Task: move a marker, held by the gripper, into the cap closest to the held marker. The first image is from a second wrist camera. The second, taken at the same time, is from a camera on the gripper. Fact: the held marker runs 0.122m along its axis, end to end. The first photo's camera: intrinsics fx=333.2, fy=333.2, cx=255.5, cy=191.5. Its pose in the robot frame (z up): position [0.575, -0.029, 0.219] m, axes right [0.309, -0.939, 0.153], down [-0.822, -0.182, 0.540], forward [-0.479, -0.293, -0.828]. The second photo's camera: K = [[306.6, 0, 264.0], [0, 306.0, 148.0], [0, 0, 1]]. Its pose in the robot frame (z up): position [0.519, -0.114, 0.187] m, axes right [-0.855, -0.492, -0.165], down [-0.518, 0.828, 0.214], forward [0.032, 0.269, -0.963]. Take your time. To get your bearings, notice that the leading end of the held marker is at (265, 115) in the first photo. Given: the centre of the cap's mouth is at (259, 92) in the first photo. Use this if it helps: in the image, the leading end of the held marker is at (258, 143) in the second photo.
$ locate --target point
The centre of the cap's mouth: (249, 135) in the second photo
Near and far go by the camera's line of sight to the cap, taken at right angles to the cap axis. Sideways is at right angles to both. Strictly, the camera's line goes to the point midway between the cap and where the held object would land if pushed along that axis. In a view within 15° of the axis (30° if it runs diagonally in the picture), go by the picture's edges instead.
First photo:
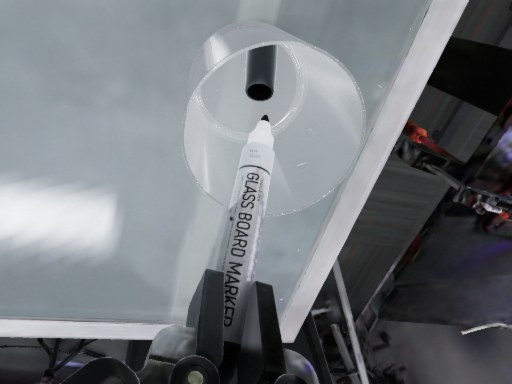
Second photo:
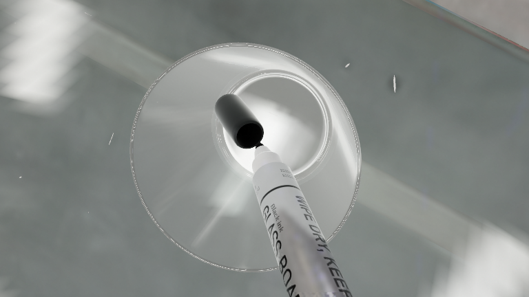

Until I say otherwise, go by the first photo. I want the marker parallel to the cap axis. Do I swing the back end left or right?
Right

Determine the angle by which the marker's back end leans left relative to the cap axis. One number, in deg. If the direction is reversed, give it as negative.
6

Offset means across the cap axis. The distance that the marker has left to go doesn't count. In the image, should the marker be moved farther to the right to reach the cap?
No

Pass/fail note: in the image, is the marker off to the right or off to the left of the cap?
Off to the right

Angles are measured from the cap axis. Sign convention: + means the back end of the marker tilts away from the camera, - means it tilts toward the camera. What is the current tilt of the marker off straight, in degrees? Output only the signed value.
-6

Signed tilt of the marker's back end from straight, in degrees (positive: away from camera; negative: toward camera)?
-6°

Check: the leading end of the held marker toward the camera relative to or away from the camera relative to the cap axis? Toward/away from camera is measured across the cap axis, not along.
Toward

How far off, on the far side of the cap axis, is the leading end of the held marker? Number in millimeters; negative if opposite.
-2.4
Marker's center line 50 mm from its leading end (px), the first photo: (249, 198)
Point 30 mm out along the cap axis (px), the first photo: (256, 139)
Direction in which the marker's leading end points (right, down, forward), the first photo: [0.16, -0.86, 0.49]
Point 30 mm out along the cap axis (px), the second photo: (272, 166)
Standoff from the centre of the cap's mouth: 16.7 mm
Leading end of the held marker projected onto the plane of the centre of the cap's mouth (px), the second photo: (246, 127)
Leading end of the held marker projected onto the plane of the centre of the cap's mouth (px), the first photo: (267, 89)
